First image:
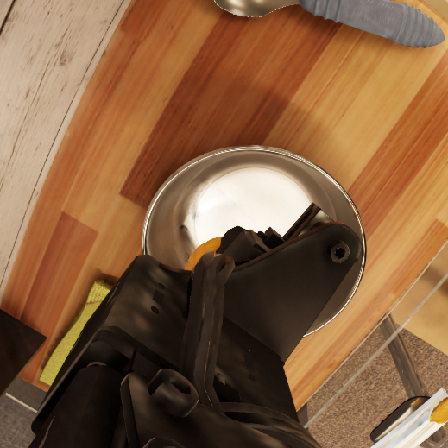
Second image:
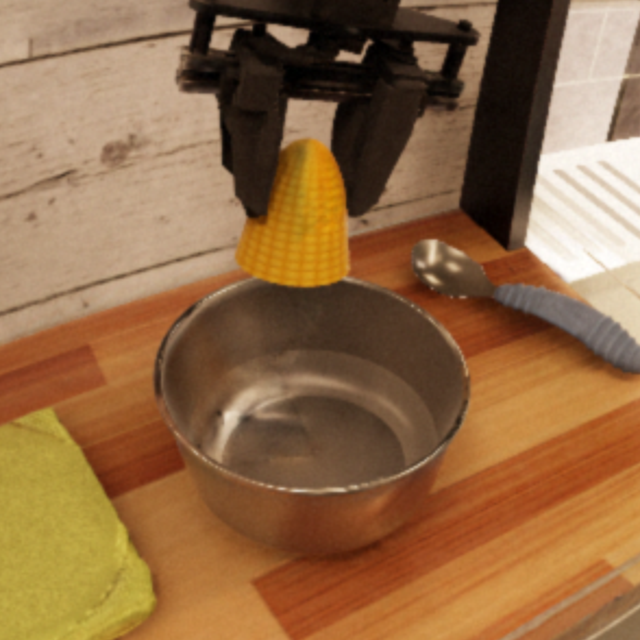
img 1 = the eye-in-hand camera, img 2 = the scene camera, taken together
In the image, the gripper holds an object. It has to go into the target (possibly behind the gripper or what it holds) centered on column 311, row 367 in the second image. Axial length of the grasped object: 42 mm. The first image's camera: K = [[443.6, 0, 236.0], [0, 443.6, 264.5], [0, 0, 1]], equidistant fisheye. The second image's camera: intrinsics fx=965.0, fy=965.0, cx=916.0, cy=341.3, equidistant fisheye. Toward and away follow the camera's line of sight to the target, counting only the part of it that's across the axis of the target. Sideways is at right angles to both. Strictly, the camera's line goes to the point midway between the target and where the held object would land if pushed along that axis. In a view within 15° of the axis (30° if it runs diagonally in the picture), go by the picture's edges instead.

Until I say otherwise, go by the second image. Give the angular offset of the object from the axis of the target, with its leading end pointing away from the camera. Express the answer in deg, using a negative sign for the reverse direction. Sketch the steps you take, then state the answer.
If it were straight, the object would be seen about 56° from end-on
It's seen about 67° from end-on
Its back end leans 67 - 56 = 11° away from the camera, so its leading end points toward the camera
Answer: -11

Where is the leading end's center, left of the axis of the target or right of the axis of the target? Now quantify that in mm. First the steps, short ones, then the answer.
Leading end at [292, 260], target at [311, 367]
Gap along the axis ≈ 37.3 mm
Pushed straight in, it lands at [291, 349]
Its miss has a component of 19.3 px left
Scale that way ≈ 2.7 px/mm
Offset = 19.3 / 2.7 = 7.1 mm
Answer: left, 7.1 mm

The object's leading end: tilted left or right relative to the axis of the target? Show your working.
Leading end at [292, 260]
30 mm back along its center line: [305, 174]
If it were straight, that would be at [295, 180]
The difference has a component of 8.8 px right
At about 2.97 px/mm, that's 8.8 / 2.97 = 3.0 mm
Its back end leans asin(3.0 / 30) = 6° that way, so its leading end points left
Answer: left

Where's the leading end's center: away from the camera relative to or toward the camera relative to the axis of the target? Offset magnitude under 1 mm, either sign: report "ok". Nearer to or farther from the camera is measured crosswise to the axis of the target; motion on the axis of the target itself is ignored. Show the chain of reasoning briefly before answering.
The second image: leading end at [292, 260], target at [311, 367]
The first image: leading end at [228, 281], target at [254, 256]
Let g be the gap along the axis, d the offset away from the second image's camera, and s the offset to the right in the second image
s ≈ -7.2 mm
In the second image it looks 34.8 mm out along the axis: 0.77 g + 0.64 d + 0.01 s = 34.8
In the first image it looks 11.2 mm out along the axis: 0.41 g - 0.78 d - 0.47 s = 11.2
Solving: g = 37.3 mm, d = 9.6 mm
Answer: away
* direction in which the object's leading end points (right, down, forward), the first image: [0.05, -0.23, 0.97]
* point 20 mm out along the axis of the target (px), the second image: [311, 320]
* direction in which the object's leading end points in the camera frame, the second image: [-0.35, 0.89, 0.31]
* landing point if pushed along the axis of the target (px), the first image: [232, 247]
